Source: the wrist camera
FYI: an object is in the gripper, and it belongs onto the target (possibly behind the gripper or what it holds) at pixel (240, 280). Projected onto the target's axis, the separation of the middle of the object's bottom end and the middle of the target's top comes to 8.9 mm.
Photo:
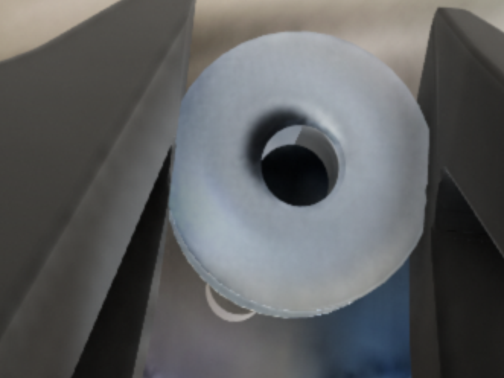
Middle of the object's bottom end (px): (292, 182)
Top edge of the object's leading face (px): (291, 56)
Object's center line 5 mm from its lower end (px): (297, 172)
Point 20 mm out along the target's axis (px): (253, 258)
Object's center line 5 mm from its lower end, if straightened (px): (297, 172)
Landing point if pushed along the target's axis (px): (284, 196)
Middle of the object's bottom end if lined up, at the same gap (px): (245, 271)
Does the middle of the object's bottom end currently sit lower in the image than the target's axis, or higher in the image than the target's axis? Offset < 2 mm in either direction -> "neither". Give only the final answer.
Higher
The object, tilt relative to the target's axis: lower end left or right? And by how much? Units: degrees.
0 deg
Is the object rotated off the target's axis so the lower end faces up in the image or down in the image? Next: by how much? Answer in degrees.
0 deg
